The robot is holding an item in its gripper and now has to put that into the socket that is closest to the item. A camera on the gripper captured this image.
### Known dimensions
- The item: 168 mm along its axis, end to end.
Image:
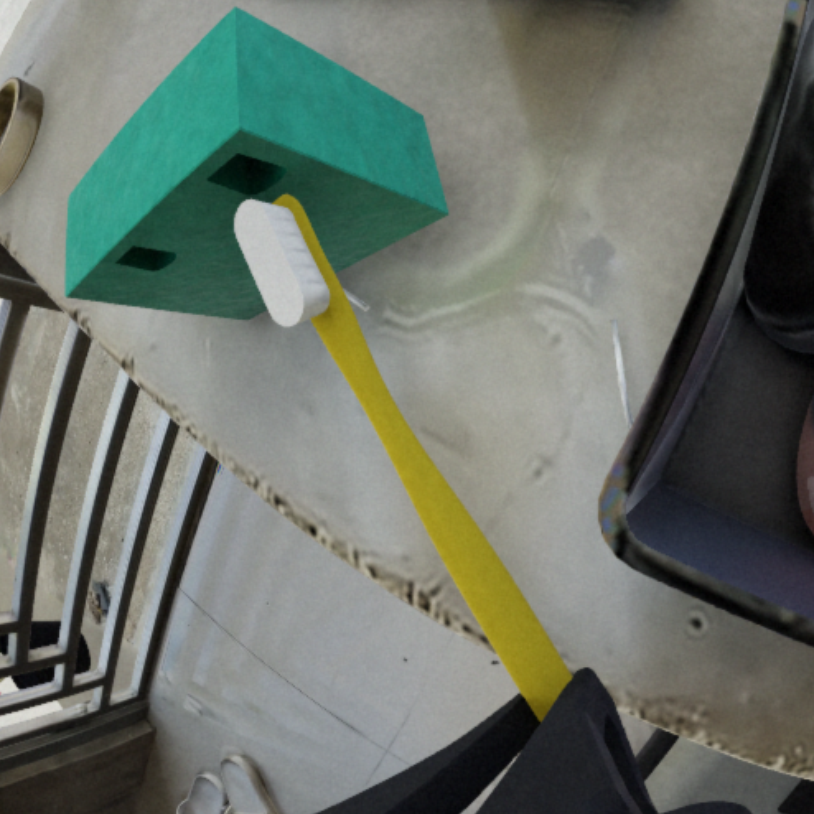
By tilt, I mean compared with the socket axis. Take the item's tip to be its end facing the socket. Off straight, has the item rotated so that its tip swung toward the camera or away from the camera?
Toward the camera
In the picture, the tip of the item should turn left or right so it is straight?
right
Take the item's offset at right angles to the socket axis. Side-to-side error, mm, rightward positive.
2.6 mm
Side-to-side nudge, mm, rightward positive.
-2.6 mm
